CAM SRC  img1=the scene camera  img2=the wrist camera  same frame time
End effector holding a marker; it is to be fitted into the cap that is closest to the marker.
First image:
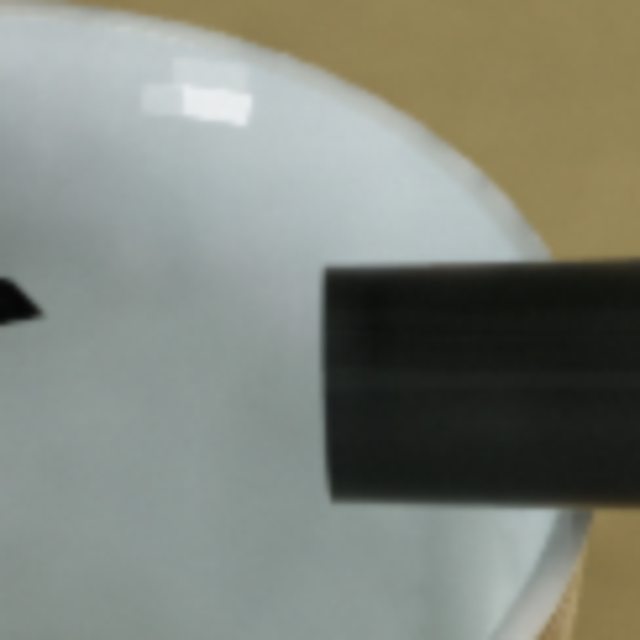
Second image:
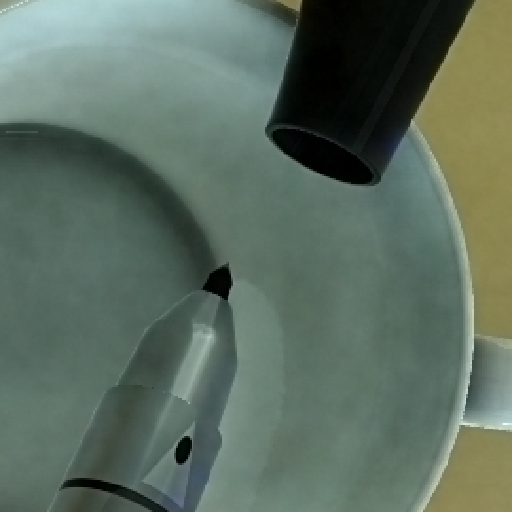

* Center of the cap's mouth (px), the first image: (326, 385)
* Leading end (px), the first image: (47, 316)
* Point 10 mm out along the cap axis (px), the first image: (174, 388)
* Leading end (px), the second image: (228, 261)
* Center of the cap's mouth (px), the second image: (322, 155)
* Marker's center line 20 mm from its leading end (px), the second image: (172, 393)
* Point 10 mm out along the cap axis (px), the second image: (288, 224)
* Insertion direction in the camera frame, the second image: [0.44, -0.89, 0.10]
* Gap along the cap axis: 18.4 mm
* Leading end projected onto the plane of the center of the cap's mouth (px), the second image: (293, 132)
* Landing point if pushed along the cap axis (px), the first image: (326, 311)

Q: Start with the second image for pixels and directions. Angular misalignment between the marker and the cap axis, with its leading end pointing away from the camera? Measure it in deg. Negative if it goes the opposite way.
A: 22

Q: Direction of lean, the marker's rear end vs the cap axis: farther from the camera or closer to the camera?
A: Closer

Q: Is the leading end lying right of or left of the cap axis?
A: Left

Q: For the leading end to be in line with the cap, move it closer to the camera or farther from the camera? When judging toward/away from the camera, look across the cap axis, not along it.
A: Farther

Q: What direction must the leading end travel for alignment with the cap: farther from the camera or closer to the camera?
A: Farther
